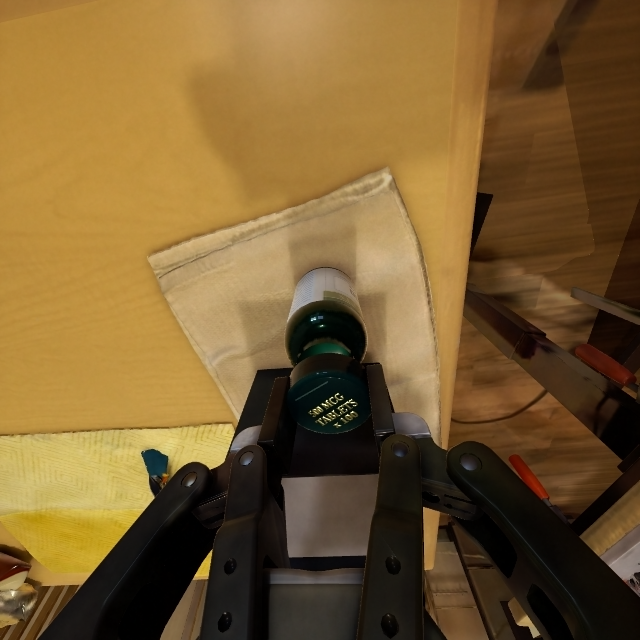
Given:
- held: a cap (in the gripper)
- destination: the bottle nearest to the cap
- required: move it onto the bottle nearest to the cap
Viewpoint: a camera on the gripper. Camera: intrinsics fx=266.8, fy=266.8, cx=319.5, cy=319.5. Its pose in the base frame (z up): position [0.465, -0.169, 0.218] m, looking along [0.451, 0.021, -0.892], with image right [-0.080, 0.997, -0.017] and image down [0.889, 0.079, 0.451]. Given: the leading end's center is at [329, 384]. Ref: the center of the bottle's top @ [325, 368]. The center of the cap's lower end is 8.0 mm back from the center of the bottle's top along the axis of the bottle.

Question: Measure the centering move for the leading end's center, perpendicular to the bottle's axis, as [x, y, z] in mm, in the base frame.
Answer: [-3.3, -2.1, 0.0]
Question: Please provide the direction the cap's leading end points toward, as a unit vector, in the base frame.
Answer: [-0.07, 0.00, -1.00]
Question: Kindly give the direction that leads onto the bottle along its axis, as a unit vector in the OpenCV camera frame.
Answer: [0.02, -0.45, 0.89]
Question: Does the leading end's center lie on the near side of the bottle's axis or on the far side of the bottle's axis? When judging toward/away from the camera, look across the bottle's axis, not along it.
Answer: far side
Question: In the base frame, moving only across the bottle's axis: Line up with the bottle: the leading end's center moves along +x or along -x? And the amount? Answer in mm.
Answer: 3 mm -x
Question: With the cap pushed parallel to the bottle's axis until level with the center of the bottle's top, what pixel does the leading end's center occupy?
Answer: [329, 374]
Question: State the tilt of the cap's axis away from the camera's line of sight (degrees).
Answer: 44
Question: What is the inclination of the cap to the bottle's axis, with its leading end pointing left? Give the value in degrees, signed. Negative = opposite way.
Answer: 0
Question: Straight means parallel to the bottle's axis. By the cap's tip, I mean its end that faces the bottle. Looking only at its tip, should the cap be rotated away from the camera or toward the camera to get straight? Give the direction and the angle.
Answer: Away from the camera, 4°
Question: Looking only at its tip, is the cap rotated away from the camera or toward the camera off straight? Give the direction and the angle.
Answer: Toward the camera, 4°
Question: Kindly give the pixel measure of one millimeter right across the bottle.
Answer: 2.0
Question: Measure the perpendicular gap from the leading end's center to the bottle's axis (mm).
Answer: 4
